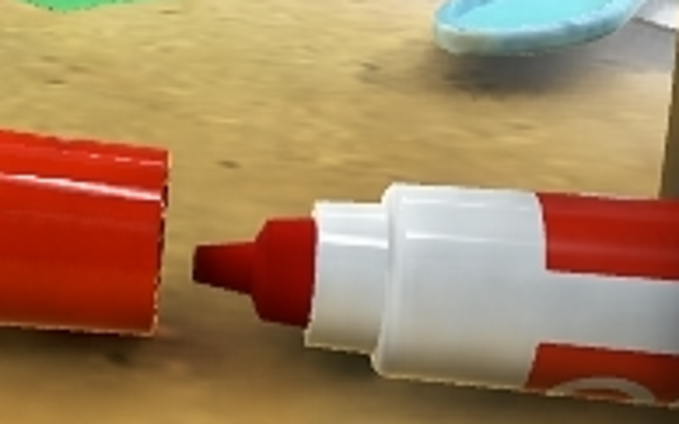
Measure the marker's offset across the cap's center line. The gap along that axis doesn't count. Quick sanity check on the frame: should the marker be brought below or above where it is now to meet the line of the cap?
Above
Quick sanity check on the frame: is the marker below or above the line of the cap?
Below
